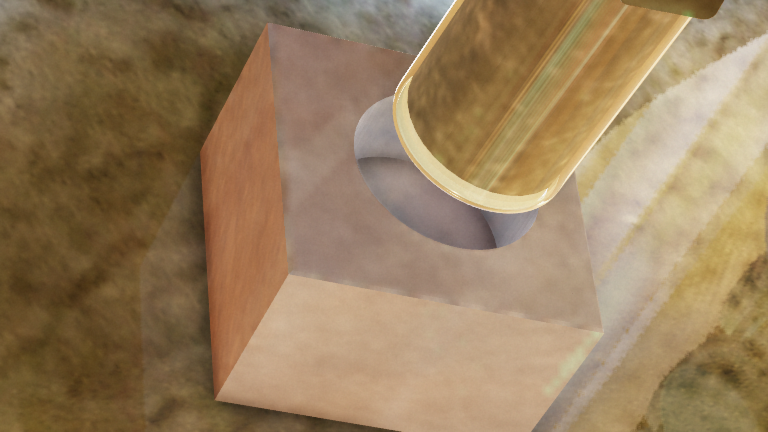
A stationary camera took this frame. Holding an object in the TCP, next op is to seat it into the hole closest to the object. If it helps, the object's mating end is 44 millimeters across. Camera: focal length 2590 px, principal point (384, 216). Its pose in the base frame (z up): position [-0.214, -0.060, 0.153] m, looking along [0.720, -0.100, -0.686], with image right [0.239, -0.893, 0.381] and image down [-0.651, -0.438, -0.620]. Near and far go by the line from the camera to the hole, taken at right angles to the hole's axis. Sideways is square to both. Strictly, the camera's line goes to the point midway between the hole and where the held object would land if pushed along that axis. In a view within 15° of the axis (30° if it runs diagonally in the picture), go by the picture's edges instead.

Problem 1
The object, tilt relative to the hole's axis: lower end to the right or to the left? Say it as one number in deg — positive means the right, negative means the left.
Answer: -3
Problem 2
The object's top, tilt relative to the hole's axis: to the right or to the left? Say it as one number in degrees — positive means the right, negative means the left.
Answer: 3
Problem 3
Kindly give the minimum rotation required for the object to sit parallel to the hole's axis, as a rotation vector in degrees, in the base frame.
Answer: [-3, -1, 0]
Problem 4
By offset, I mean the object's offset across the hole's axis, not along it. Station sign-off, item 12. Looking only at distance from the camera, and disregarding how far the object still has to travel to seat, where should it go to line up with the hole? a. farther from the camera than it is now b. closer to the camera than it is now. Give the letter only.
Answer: b
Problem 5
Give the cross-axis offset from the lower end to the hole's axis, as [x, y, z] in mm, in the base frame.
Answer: [-7.4, 3.1, 0.0]
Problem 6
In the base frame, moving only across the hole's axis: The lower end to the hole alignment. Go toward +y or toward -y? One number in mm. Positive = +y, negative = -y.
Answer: 3.1
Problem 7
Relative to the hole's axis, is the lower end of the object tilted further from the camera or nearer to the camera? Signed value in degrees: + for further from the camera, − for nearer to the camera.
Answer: -1
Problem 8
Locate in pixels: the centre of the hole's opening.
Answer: (447, 169)
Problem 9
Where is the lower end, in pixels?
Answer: (474, 143)
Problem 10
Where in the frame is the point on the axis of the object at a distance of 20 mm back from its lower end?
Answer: (514, 87)
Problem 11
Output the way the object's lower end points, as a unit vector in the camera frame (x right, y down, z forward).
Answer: [-0.43, 0.61, 0.67]
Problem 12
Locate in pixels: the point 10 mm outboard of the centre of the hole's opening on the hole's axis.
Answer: (465, 141)
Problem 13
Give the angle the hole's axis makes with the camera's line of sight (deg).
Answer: 48
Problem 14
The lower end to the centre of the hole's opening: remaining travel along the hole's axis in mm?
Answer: 4.2 mm
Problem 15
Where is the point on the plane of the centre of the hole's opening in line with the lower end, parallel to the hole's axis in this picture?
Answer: (466, 155)
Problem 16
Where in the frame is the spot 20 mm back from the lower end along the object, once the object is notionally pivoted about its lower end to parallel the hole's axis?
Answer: (510, 86)
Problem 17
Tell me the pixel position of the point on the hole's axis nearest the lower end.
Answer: (455, 158)
